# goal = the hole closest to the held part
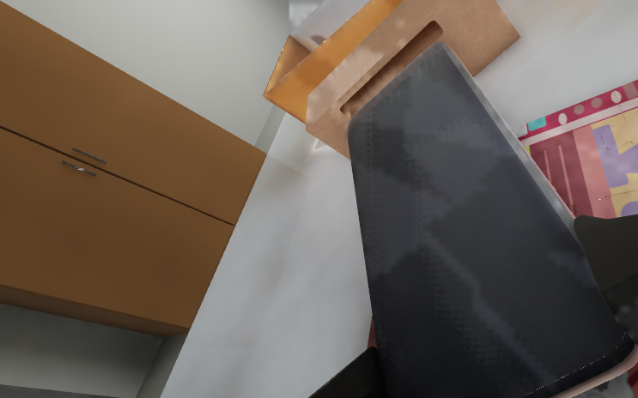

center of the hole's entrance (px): (389, 72)
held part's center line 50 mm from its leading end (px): (412, 133)
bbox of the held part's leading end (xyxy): [350, 41, 441, 123]
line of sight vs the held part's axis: 33 degrees
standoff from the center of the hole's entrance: 6 mm
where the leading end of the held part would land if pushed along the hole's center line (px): (393, 80)
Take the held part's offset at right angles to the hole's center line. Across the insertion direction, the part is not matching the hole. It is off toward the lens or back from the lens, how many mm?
Back from the lens, 7 mm.
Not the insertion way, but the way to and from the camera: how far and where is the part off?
7 mm too far from the camera
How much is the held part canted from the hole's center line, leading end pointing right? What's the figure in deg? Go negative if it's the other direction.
-1
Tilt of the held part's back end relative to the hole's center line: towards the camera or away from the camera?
away
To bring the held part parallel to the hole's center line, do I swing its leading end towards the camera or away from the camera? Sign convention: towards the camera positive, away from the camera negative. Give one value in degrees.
-4
